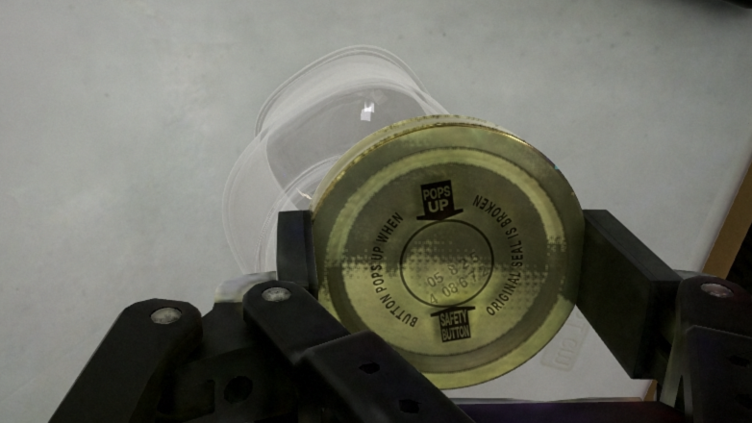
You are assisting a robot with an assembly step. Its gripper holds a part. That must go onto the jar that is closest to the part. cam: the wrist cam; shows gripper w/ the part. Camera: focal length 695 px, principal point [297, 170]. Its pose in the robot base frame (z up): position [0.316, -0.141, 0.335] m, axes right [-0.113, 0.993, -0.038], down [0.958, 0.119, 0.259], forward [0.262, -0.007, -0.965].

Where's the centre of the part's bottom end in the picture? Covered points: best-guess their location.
[436, 247]

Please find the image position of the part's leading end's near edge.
[401, 120]

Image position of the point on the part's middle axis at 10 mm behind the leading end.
[445, 263]

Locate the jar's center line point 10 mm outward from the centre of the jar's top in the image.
[377, 296]

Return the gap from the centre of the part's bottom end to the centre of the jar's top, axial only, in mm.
3.7

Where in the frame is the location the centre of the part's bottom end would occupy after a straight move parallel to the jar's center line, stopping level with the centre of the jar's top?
[433, 242]

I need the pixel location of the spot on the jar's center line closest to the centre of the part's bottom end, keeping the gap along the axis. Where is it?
[376, 285]

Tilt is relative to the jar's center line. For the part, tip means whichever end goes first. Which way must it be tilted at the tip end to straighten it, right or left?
right

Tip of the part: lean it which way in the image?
Right

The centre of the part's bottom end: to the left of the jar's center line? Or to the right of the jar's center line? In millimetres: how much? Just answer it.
16.5 mm right

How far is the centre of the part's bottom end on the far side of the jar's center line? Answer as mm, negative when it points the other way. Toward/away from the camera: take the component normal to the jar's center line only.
-5.5

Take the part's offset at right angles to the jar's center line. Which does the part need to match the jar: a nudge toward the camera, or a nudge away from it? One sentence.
It needs a nudge away from the camera.

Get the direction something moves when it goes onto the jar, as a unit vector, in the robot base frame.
[0.00, 0.00, -1.00]

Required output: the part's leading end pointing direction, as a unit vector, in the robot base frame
[0.01, -0.05, -1.00]

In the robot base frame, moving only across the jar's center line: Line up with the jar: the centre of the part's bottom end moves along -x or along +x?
+x

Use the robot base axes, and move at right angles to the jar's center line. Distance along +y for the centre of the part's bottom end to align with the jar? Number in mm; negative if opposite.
-13.0
